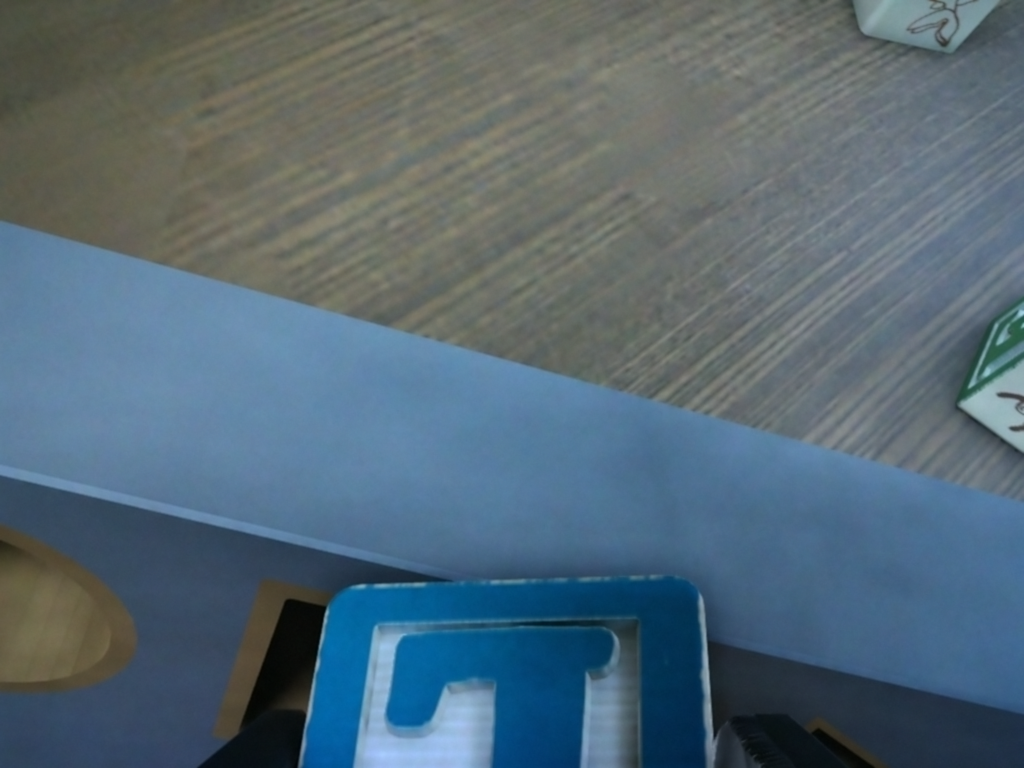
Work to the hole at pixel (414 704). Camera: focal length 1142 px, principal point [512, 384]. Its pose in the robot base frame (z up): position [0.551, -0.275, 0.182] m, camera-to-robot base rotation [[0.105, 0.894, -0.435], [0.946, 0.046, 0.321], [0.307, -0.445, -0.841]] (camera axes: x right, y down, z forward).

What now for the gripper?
Roll the gripped component 27° clockwise, as seen from its rear end. Move the gripped component 11.3 mm left and 16.2 mm away from the camera. Then slide it straight in.

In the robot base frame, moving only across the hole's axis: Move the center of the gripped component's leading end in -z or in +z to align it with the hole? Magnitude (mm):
18.2 mm -z

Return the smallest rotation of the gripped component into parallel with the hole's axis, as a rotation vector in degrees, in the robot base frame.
[0, -1, -1]

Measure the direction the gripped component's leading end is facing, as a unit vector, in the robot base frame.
[-0.96, 0.22, -0.17]

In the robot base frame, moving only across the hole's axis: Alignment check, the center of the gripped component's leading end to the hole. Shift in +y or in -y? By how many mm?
7.4 mm -y
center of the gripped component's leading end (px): [537, 660]
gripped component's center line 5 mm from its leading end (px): [534, 713]
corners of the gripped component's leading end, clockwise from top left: [331, 582], [698, 571], [709, 726], [413, 729]
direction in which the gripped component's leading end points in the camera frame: [0.06, -0.77, 0.63]
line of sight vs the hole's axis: 65°
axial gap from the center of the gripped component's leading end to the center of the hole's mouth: 2.2 mm
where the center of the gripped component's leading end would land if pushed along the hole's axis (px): [538, 638]
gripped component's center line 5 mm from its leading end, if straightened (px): [533, 712]
